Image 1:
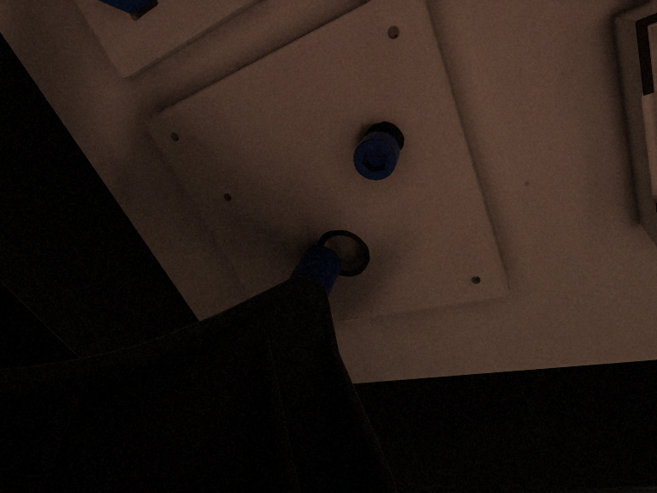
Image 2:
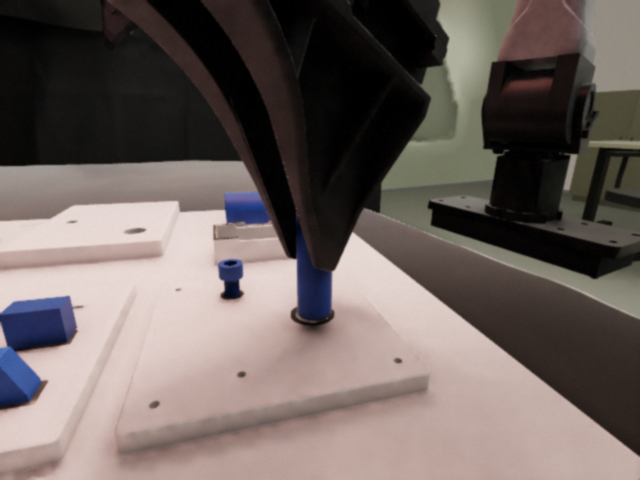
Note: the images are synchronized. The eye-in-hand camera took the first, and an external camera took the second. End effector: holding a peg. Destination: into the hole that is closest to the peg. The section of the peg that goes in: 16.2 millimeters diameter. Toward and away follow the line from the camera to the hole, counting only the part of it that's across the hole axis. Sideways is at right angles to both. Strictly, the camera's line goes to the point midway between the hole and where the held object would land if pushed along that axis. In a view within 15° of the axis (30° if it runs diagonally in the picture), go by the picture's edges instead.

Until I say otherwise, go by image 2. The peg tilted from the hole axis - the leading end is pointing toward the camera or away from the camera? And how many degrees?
Toward, 1°
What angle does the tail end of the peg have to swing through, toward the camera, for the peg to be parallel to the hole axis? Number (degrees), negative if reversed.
1
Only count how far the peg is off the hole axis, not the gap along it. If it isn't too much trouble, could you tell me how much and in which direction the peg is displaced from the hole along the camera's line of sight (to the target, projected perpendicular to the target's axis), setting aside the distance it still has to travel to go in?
7.7 mm toward the camera
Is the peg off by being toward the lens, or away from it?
Toward the lens, 7.7 mm.
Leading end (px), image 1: (321, 262)
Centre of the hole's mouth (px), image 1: (343, 254)
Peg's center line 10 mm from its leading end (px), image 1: (314, 276)
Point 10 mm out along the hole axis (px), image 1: (336, 267)
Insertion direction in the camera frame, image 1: [0.28, -0.51, 0.81]
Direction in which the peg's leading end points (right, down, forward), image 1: [0.27, -0.51, 0.82]
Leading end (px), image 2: (314, 312)
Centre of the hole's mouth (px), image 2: (312, 313)
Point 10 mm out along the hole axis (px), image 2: (312, 295)
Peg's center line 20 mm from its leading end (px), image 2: (314, 273)
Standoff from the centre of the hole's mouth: 4.9 mm
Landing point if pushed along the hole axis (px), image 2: (314, 321)
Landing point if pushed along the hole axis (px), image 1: (325, 255)
